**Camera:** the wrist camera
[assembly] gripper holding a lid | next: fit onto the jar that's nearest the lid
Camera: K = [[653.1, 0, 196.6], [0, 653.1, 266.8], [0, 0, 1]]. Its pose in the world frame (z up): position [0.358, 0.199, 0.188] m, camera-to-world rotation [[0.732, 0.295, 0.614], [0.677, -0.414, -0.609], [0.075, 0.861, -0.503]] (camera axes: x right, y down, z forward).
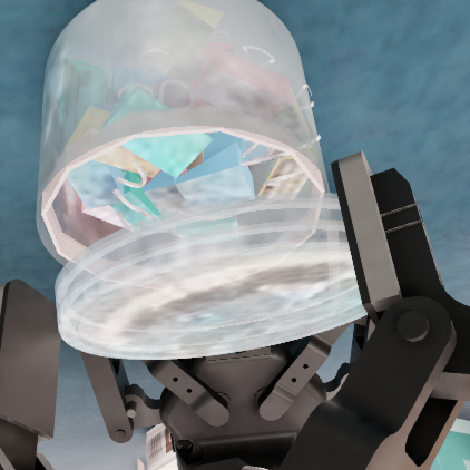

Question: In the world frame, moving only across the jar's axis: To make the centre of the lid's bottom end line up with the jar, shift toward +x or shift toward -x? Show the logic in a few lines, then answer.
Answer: Move to the right ≈ -12.7 mm, along [0.69, 0.72, 0.00]
Move further from the camera ≈ 14.1 mm, along [0.72, -0.69, 0.00]
x: -12.7 × 0.69 + 14.1 × 0.72 = 1.4 mm
=> +x
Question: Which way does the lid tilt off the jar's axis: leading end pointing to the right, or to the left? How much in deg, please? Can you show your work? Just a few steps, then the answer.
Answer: Leading end at (230, 274)
10 mm back along its center line: (236, 306)
If it were straight, that would be at (234, 304)
The difference has a component of 2.4 px to the right
At about 3.48 px/mm, that's 2.4 / 3.48 = 0.7 mm
Its rear end leans asin(0.7 / 10) = 4° that way, so its leading end points to the left
=> 4 degrees left
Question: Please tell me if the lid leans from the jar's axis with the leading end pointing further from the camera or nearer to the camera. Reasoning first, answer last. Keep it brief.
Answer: If it were straight, the lid would be seen about 61° from end-on
It's seen about 71° from end-on
Its rear end leans 71 - 61 = 10° further from the camera, so its leading end points nearer to the camera
=> Nearer
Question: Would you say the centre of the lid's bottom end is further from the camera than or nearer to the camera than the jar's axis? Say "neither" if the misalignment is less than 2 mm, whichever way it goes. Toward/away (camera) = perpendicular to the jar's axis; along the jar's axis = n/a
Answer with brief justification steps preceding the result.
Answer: Leading end at (230, 274), jar at (185, 223)
Gap along the axis ≈ 28.9 mm
Pushed straight on, it lands at (221, 194)
Its miss has a component of 25.1 px nearer to the camera
Scale that way ≈ 1.78 px/mm
Offset = 25.1 / 1.78 = 14.1 mm
=> Nearer
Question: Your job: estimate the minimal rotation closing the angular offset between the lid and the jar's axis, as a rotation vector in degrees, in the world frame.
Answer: [-4, -10, 0]
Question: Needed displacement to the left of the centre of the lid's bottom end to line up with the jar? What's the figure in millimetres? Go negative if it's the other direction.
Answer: +12.7
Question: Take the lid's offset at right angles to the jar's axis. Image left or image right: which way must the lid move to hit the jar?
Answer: Image left
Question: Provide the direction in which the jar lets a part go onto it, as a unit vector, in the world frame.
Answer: [0.00, 0.00, -1.00]
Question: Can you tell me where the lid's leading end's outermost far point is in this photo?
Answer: (229, 319)
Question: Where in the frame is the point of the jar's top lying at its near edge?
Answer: (171, 129)
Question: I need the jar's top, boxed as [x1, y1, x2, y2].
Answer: [43, 128, 322, 290]
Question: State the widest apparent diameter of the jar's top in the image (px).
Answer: 279
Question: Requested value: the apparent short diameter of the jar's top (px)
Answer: 159
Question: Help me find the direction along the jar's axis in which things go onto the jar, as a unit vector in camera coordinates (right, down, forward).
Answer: [-0.07, -0.86, 0.50]
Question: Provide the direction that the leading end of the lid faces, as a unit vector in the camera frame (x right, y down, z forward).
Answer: [-0.15, -0.93, 0.34]
